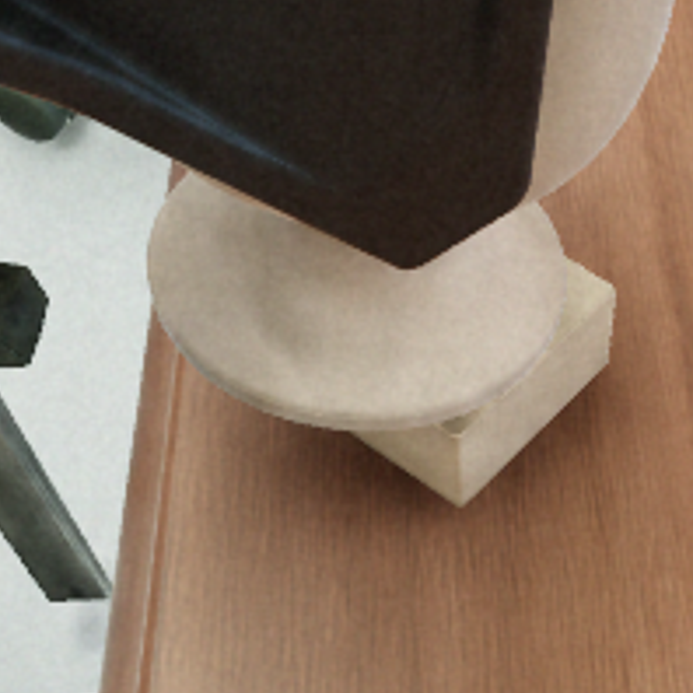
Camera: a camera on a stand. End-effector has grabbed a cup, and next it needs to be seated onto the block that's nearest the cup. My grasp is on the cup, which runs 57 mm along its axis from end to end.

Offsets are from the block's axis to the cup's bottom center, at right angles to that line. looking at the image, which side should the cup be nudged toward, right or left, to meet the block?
right
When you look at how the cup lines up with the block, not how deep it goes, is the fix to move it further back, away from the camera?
Yes
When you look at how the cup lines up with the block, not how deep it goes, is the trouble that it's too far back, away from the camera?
No
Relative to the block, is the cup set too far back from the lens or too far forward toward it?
Too far forward toward the lens, 3.3 mm.
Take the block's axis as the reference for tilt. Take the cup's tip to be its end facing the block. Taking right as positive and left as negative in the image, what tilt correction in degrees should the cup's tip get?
5.2°
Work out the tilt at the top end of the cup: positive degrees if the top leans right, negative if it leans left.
+5.2°
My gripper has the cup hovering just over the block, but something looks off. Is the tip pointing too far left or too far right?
Too far left.
